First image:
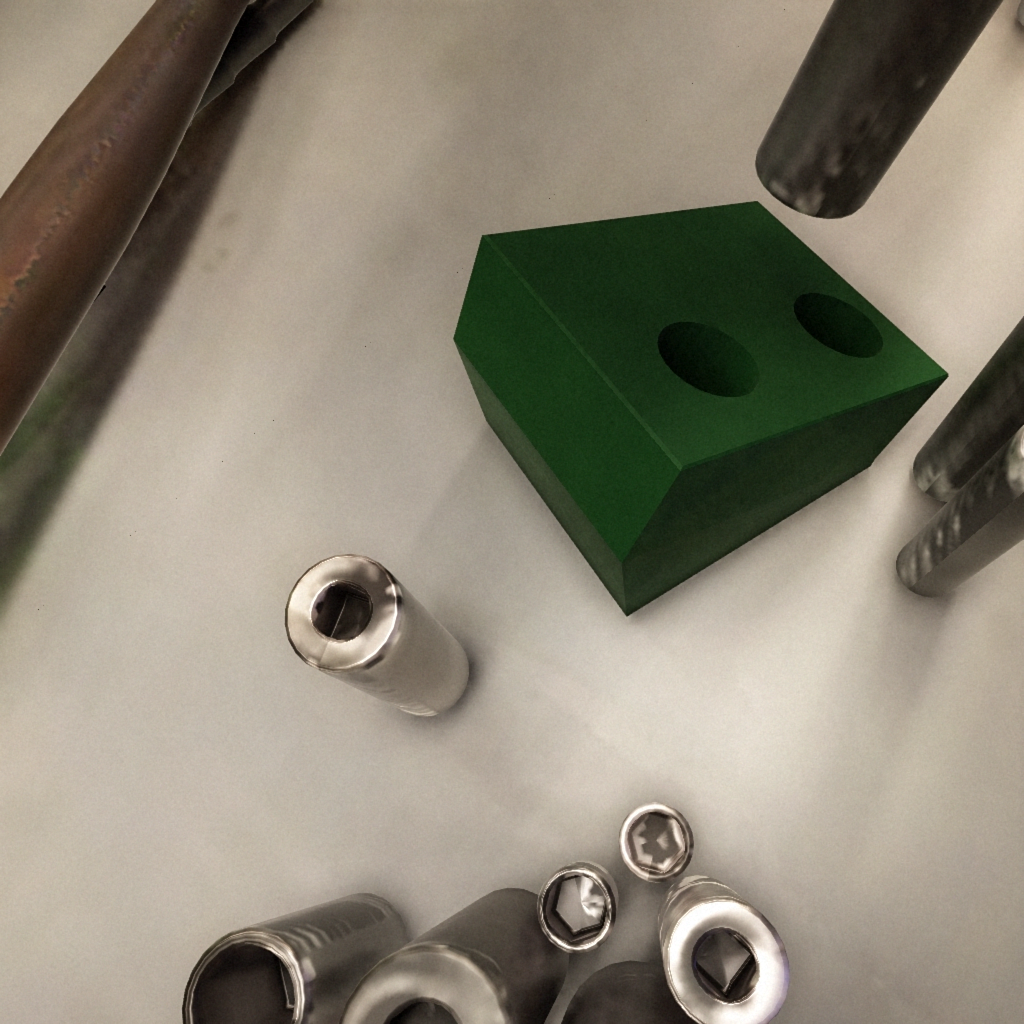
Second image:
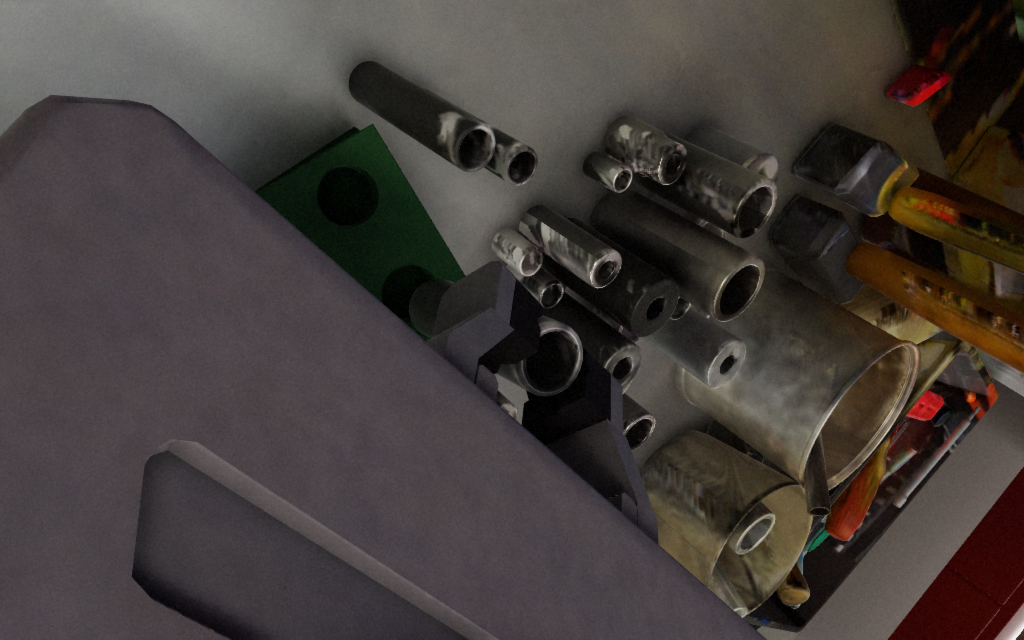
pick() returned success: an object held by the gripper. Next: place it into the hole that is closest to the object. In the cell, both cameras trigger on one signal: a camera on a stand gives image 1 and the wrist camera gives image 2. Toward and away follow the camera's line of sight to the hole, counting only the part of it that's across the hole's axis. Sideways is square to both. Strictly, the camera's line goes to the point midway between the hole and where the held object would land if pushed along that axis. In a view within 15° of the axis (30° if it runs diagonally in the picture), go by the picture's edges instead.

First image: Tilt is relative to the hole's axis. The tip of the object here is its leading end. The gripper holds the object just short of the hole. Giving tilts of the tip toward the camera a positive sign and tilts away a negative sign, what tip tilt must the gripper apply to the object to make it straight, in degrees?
+11°
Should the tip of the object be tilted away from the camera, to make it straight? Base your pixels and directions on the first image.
No
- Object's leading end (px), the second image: (435, 307)
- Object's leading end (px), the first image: (808, 180)
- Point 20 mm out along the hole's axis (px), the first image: (766, 260)
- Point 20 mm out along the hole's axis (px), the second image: (425, 300)
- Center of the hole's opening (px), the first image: (708, 358)
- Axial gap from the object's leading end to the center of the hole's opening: 33.2 mm
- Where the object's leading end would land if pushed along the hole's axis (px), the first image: (705, 356)
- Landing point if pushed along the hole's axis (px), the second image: (409, 295)
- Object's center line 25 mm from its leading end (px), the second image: (475, 325)
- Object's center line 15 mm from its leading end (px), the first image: (866, 82)
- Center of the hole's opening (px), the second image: (410, 293)
